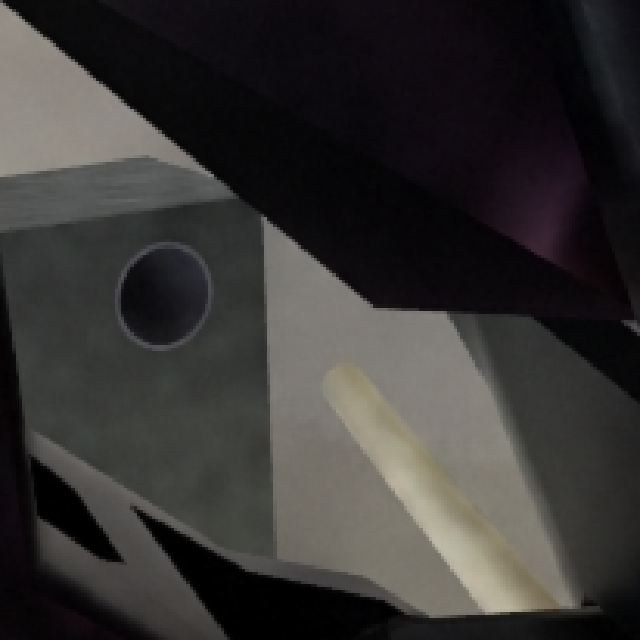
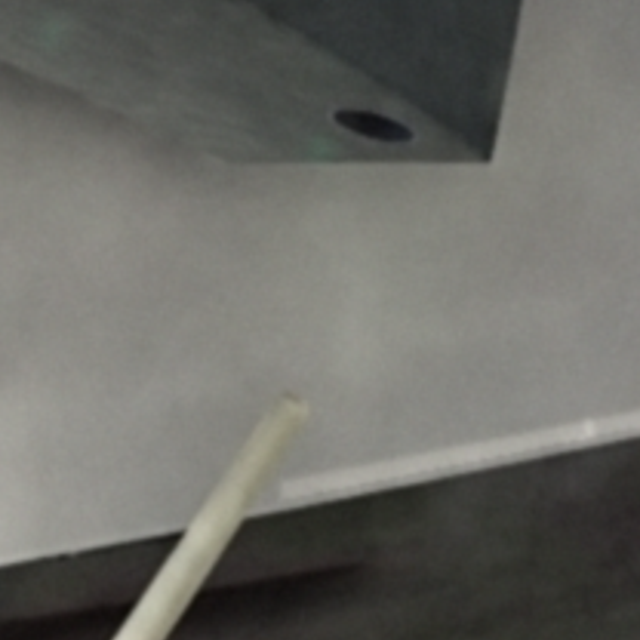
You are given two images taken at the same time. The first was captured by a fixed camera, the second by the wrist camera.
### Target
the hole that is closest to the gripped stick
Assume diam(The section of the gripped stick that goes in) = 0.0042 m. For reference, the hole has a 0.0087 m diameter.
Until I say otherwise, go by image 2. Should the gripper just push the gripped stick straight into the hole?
Not yet. Swing the gripped stick's tail end 17° right and 8° to the near side, pivoting on its leading end. Then guide it straight in.
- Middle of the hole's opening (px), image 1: [164, 296]
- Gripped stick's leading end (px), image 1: [338, 378]
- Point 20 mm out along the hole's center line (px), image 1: [276, 339]
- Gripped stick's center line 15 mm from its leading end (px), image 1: [416, 476]
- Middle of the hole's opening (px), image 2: [373, 126]
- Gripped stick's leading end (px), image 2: [297, 397]
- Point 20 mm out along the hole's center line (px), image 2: [328, 310]
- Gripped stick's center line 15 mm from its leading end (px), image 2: [219, 519]
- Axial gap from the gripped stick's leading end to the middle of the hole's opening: 29 mm
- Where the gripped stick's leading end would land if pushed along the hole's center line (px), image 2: [365, 128]
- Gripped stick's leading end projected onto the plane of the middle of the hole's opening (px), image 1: [170, 312]
